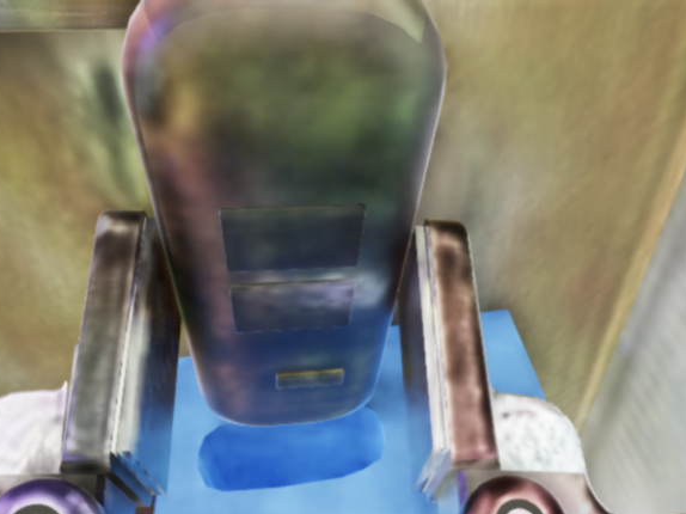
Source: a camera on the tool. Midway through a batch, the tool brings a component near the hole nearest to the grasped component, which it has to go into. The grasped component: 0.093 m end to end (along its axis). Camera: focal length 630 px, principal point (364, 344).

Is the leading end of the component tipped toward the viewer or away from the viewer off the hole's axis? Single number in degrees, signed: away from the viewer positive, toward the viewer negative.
12
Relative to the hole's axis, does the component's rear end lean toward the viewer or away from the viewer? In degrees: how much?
toward, 12 degrees
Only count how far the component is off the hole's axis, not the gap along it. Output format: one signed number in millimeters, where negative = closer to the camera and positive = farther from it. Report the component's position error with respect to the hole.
8.5
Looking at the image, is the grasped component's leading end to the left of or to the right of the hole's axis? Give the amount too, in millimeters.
right, 2.0 mm
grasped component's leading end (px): (290, 407)
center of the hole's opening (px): (291, 448)
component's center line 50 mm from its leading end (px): (288, 259)
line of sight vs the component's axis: 27 degrees
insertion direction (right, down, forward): [0.07, 0.68, 0.73]
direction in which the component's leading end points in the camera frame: [-0.09, 0.54, 0.84]
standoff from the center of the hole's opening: 3.0 mm
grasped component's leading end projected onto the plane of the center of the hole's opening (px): (292, 415)
